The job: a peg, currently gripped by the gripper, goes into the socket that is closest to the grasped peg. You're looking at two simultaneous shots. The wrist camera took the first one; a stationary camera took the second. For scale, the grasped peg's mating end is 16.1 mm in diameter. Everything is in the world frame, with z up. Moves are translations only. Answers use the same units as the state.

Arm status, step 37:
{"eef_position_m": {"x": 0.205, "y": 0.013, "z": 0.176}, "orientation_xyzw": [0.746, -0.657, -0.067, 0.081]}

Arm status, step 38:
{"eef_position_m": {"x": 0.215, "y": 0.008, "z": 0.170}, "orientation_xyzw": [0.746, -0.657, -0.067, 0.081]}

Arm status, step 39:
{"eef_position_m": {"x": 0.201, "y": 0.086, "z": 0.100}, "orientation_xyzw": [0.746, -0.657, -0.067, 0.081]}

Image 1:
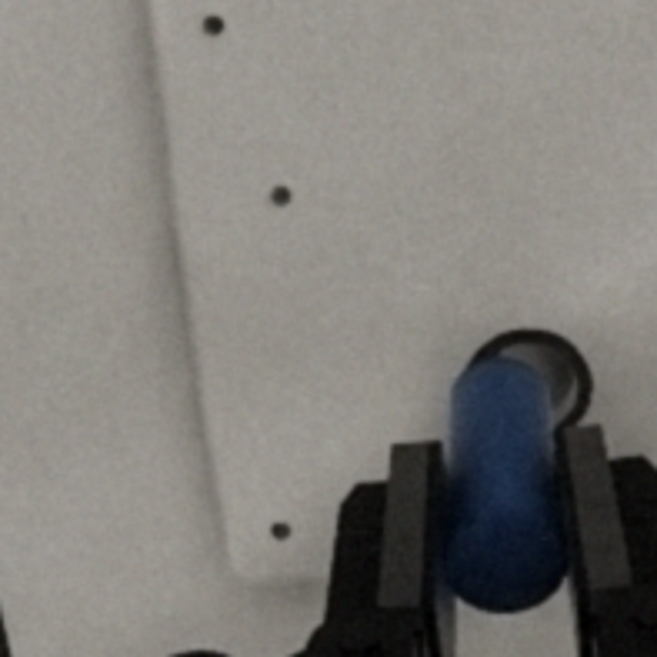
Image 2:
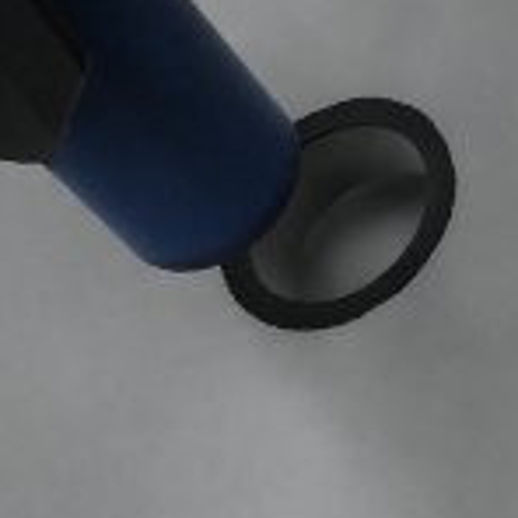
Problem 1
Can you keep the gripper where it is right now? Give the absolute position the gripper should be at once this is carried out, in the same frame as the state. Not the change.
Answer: {"x": 0.201, "y": 0.086, "z": 0.100}
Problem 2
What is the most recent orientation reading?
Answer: [0.746, -0.657, -0.067, 0.081]
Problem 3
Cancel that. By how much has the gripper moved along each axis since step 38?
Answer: {"x": -0.014, "y": 0.078, "z": -0.070}
